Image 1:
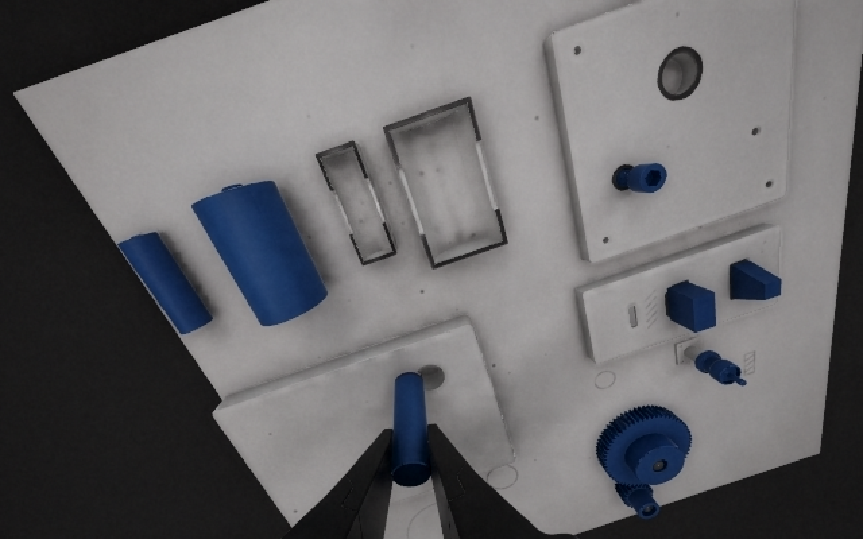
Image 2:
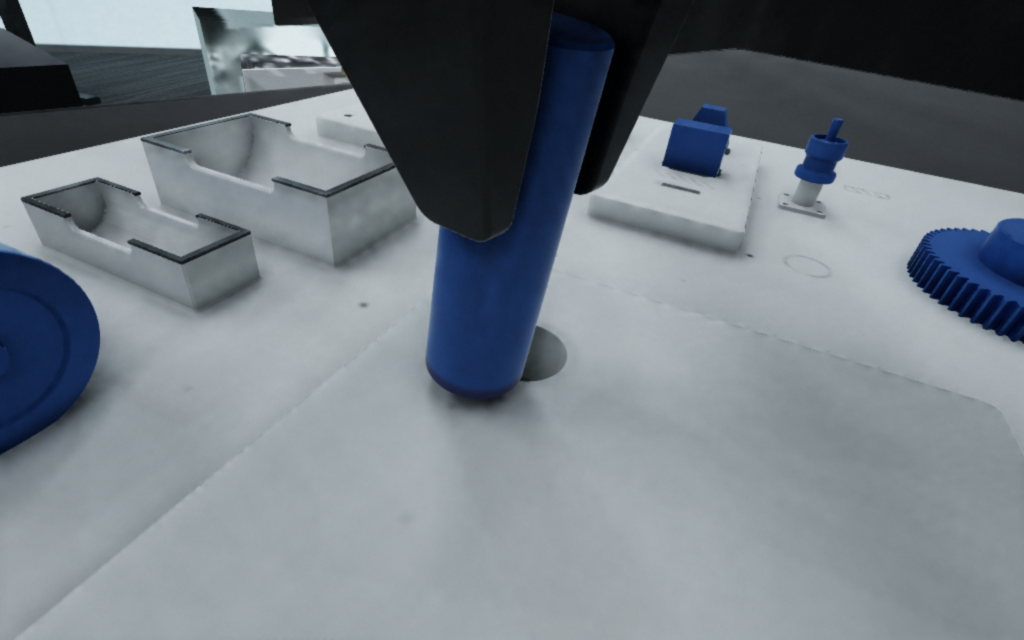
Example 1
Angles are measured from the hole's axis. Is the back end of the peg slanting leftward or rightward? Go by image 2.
It slants rightward.
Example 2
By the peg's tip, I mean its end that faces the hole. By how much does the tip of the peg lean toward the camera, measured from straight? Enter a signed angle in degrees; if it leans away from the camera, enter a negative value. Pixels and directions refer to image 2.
-4.6°
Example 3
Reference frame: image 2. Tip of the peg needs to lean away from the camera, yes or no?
No
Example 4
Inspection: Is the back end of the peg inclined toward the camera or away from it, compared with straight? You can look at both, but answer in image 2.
The back end is inclined 4.6° toward the camera.
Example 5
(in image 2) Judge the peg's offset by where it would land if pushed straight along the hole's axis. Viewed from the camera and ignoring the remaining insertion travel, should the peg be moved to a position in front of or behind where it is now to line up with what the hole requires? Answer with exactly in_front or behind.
behind
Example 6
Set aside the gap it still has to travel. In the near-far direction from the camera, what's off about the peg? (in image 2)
It's too near the camera.
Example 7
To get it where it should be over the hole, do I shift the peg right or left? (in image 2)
right
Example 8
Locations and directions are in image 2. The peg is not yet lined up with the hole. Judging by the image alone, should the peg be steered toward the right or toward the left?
Toward the right
